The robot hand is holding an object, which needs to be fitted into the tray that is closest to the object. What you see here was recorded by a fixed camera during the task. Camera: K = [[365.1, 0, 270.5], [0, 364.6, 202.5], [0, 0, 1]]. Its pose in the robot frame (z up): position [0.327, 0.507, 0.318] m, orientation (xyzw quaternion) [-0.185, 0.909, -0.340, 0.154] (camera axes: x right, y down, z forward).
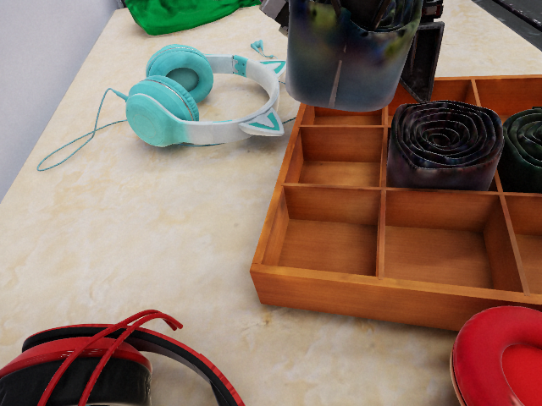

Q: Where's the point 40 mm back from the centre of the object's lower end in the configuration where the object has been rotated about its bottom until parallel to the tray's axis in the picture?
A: (339, 24)

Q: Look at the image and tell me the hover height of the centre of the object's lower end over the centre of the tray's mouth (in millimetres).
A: 74.5 mm

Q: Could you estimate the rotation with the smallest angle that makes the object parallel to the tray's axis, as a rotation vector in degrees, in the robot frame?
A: [0, 11, 0]

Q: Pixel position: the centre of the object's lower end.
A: (340, 79)

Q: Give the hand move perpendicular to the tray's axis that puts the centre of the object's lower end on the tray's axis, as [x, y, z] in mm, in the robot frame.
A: [5.2, 0.3, 0.0]

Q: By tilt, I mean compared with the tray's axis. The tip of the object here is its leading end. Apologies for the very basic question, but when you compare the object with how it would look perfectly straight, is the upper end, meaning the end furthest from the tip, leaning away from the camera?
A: No

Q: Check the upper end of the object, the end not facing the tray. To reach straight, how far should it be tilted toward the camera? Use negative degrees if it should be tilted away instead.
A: -4°

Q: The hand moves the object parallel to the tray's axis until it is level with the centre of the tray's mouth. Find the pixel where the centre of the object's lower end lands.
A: (341, 154)

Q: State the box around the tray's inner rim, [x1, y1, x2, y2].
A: [283, 127, 383, 187]

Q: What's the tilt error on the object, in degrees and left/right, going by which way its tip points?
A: 11° left

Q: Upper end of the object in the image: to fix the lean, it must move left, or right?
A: left

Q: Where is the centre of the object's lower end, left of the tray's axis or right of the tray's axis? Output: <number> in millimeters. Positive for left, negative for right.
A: -5.0

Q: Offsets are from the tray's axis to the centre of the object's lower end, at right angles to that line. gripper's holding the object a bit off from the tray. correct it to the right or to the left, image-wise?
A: to the left

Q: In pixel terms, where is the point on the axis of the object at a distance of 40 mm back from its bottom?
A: (350, 26)

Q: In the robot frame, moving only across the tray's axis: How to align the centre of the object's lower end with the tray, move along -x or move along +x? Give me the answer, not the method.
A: +x
